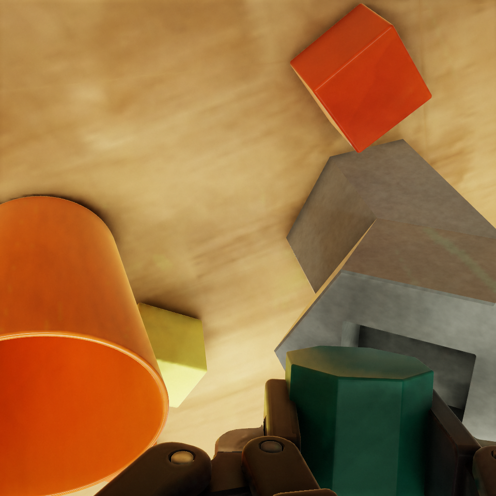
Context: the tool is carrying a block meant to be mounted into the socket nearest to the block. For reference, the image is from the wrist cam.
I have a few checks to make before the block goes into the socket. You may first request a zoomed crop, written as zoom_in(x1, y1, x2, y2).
zoom_in(226, 226, 496, 496)
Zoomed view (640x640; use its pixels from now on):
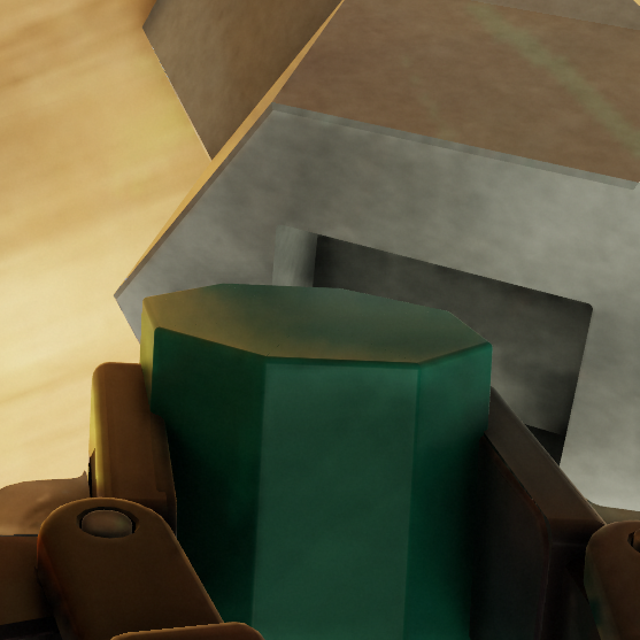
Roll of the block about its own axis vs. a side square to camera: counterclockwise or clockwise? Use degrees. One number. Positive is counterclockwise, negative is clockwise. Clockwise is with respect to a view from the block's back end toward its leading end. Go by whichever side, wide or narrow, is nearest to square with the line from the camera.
-31
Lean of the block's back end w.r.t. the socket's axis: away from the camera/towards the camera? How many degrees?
towards, 18 degrees
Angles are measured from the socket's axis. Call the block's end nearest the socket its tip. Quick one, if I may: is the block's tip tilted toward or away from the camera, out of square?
Away
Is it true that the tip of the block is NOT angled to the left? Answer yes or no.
yes
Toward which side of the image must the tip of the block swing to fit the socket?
Left
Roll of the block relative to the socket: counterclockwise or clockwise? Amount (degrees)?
counterclockwise, 13 degrees
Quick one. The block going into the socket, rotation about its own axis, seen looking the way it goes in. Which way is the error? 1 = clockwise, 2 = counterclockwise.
2
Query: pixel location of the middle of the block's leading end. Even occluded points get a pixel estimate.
(386, 449)
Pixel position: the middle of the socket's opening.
(410, 385)
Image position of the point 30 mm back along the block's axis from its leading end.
(238, 503)
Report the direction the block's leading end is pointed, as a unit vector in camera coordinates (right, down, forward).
[0.71, 0.01, 0.70]
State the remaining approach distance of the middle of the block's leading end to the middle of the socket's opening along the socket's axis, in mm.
12.7 mm
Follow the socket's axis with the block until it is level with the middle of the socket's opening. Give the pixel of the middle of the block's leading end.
(410, 386)
